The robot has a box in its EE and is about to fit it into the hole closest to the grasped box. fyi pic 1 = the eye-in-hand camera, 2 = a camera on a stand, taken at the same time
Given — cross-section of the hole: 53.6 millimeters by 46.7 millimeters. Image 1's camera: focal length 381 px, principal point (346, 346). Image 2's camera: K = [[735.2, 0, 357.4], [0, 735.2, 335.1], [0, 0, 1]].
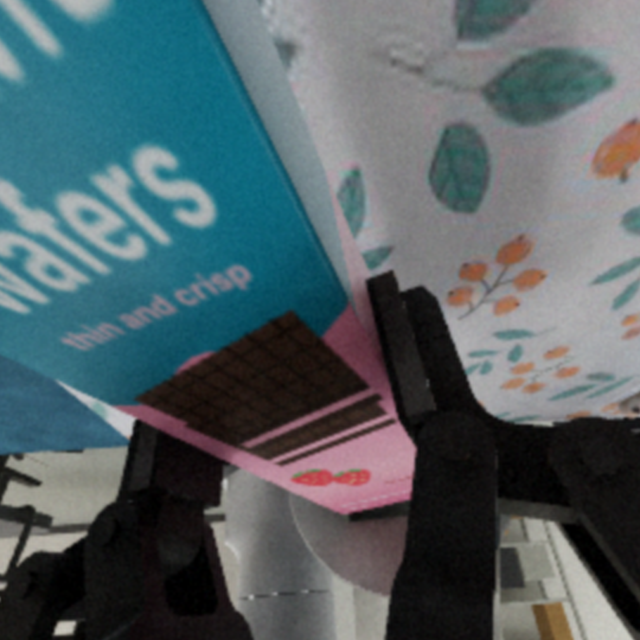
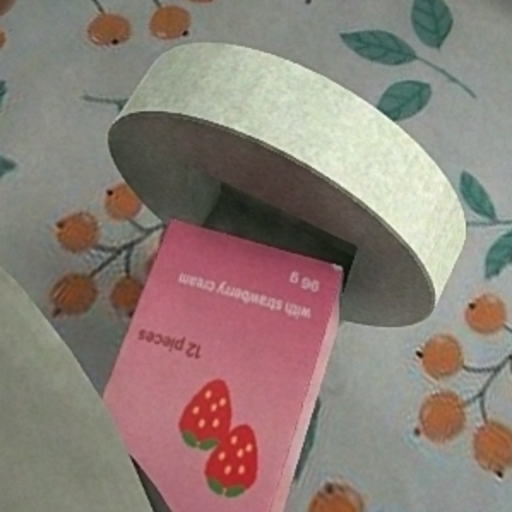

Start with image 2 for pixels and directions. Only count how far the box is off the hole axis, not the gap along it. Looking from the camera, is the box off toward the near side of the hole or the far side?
Far side

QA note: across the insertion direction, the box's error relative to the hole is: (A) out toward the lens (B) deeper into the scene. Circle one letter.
B

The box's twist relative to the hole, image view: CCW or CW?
CCW

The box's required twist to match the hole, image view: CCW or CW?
CW
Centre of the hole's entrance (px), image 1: (394, 465)
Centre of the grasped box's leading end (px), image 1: (387, 453)
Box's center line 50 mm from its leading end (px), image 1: (353, 415)
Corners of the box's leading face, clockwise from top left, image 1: (332, 424), (428, 397), (455, 490), (343, 515)
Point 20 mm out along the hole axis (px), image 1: (391, 452)
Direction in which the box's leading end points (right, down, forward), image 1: [0.34, 0.51, 0.79]
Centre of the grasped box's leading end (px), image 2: (263, 269)
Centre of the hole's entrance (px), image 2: (270, 237)
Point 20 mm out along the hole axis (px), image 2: (239, 292)
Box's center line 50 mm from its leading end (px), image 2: (209, 424)
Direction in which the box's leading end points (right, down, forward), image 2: [0.27, -0.92, 0.29]
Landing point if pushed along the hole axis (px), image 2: (277, 244)
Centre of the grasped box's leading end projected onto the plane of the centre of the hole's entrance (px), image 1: (389, 459)

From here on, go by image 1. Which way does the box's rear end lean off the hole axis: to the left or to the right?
Left
